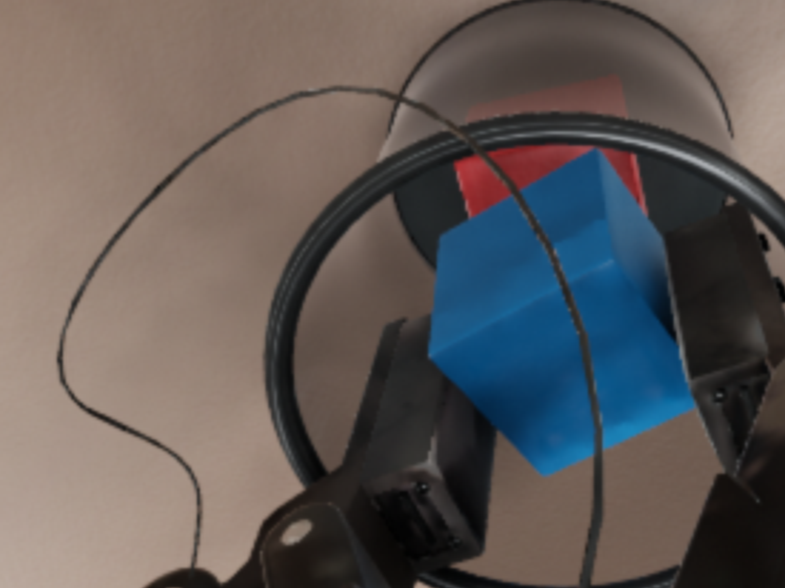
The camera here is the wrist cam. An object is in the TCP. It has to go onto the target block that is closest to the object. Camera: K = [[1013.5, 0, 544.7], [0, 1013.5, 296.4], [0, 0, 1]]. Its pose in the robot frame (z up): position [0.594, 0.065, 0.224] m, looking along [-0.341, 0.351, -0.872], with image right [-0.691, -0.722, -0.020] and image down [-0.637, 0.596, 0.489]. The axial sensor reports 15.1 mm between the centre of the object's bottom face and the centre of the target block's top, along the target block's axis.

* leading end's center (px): (565, 255)
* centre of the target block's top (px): (558, 223)
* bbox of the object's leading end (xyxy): [436, 142, 690, 352]
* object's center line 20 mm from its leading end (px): (571, 321)
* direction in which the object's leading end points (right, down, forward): [-0.03, -0.61, 0.79]
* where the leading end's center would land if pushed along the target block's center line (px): (565, 221)
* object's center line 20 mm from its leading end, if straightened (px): (565, 308)
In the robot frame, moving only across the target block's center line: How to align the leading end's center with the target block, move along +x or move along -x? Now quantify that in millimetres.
0.8 mm +x
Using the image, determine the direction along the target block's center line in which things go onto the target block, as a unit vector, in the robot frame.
[0.00, 0.00, -1.00]
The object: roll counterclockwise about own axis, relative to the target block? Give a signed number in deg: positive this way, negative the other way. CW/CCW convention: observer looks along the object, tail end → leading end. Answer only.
20
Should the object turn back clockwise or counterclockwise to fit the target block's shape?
clockwise
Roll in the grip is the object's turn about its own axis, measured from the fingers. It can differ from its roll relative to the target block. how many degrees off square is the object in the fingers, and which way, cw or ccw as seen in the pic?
11° ccw
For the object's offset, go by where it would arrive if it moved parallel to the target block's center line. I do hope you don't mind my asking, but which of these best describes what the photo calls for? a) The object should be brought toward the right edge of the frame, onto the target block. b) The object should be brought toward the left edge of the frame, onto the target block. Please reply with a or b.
b
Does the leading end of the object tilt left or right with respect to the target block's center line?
left
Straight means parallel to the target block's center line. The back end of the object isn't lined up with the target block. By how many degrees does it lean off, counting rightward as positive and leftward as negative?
+3°
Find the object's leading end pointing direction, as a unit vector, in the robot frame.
[0.14, -0.06, -0.99]
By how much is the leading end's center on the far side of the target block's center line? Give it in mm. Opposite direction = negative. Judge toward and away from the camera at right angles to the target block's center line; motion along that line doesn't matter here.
-0.4
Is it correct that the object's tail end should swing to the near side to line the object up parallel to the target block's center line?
yes
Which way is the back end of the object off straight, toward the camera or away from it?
Away from the camera, by 8°.
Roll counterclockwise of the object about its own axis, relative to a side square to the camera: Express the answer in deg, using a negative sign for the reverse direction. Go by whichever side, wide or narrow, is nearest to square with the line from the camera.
28
